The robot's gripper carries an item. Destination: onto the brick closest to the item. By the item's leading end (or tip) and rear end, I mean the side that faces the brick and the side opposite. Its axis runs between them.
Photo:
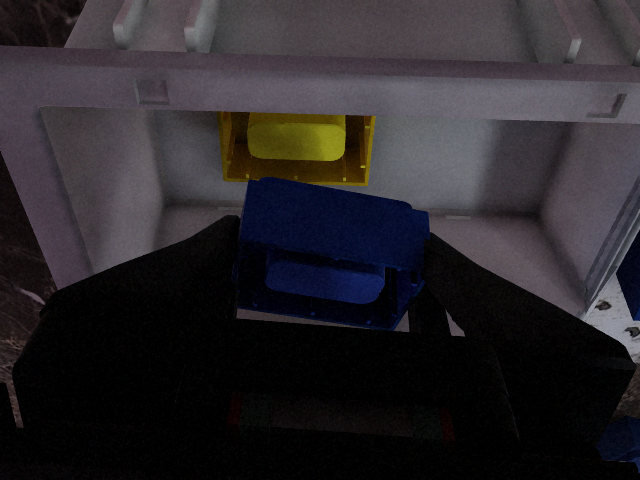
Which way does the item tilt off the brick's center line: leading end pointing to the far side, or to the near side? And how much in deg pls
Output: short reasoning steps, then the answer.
Leading end at (327, 218)
20 mm back along its center line: (324, 278)
If it were straight, that would be at (326, 273)
The difference has a component of 4.6 px to the far side
At about 2.43 px/mm, that's 4.6 / 2.43 = 1.9 mm
Its rear end leans asin(1.9 / 20) = 5° that way, so its leading end points to the near side
Answer: near side, 5°

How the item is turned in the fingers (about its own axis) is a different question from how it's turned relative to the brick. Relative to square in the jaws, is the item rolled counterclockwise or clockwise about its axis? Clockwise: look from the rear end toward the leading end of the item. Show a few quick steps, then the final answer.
Across its leading end, its midline runs from (251, 205) to (399, 231)
Square in the fingers, that would run from (251, 212) to (402, 225)
So it's rolled about 8° clockwise
Answer: clockwise

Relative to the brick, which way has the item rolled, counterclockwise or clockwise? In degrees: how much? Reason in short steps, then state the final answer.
Across its leading end, its midline runs from (251, 205) to (399, 231)
Matched to the brick, that would run from (251, 214) to (403, 222)
So it's rolled about 11° clockwise
Answer: clockwise, 11°

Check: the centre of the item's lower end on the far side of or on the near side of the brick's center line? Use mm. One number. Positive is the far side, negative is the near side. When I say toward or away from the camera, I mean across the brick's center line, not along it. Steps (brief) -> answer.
Leading end at (327, 218), brick at (295, 146)
Gap along the axis ≈ 31.5 mm
Pushed straight on, it lands at (328, 146)
Its miss has a component of 1.4 px to the near side
Scale that way ≈ 2.49 px/mm
Offset = 1.4 / 2.49 = 0.6 mm
Answer: -0.6

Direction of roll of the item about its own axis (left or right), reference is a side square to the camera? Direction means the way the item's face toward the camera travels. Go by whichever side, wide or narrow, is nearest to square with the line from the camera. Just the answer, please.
right
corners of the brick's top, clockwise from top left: (214, 101), (377, 107), (368, 186), (222, 182)
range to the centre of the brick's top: 20.8 cm
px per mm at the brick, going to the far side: 2.5
